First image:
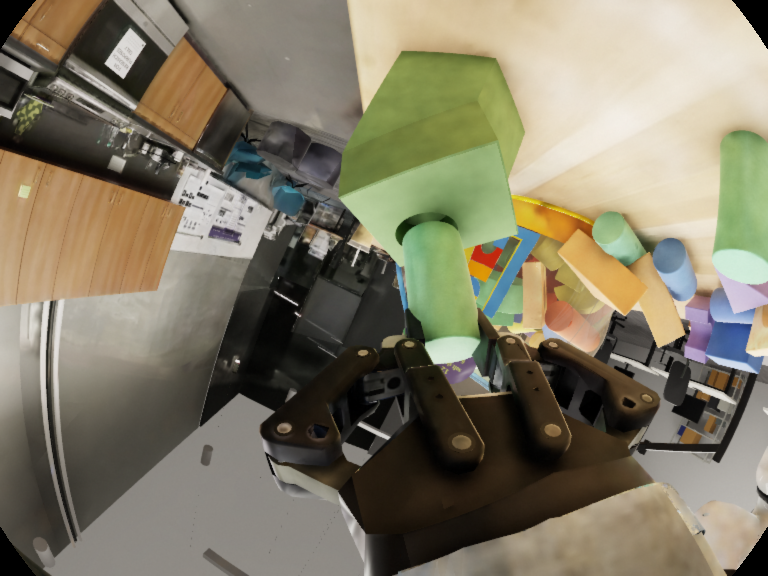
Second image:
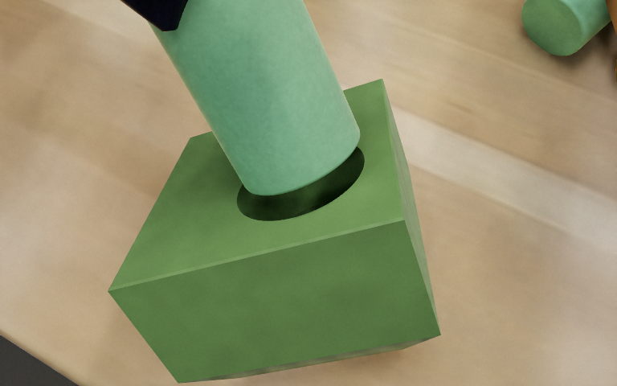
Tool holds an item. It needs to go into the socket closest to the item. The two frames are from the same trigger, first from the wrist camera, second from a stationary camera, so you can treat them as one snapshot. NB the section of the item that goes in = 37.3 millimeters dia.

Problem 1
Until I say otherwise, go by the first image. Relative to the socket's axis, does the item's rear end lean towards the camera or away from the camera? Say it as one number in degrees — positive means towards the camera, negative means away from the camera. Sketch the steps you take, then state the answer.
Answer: Leading end at (431, 241)
50 mm back along its center line: (441, 311)
If it were straight, that would be at (441, 315)
The difference has a component of 3.3 px towards the camera
At about 0.71 px/mm, that's 3.3 / 0.71 = 4.6 mm
Its rear end leans asin(4.6 / 50) = 5° that way, so its leading end points away from the camera
So: +5
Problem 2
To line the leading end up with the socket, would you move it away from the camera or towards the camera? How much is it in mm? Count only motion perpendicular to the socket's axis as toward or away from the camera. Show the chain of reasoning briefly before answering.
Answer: The first image: leading end at (431, 241), socket at (426, 233)
The second image: leading end at (302, 158), socket at (299, 177)
Let g be the gap along the axis, d the offset away from the first image's camera, and s the offset to the right in the first image
s ≈ 2.2 mm
In the first image it looks 5.3 mm out along the axis: 0.79 g + 0.61 d = 5.3
In the second image it looks 4.8 mm out along the axis: 0.88 g - 0.25 d + 0.41 s = 4.8
Solving: g = 5.0 mm, d = 2.2 mm
So: Towards, 2.2 mm
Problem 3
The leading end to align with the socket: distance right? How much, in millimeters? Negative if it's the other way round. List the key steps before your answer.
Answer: Leading end at (431, 241), socket at (426, 233)
Gap along the axis ≈ 5.0 mm
Pushed straight in, it lands at (430, 235)
Its miss has a component of 3.4 px right
Scale that way ≈ 1.57 px/mm
Offset = 3.4 / 1.57 = 2.2 mm
So: -2.2
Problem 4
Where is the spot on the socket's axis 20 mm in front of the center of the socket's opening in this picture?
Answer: (430, 259)
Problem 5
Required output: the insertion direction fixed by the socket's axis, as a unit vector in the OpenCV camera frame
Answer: [-0.03, -0.88, 0.47]
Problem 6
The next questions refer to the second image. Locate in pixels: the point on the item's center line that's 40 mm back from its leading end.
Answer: (236, 31)
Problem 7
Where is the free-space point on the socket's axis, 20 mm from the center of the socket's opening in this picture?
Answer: (274, 118)
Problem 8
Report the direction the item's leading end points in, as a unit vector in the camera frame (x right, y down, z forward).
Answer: [0.42, 0.79, 0.46]
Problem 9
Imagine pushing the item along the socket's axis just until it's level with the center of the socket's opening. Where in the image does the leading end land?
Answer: (307, 172)
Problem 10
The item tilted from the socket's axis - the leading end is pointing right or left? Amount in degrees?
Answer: Right, 4°
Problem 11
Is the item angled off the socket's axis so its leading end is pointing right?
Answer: Yes
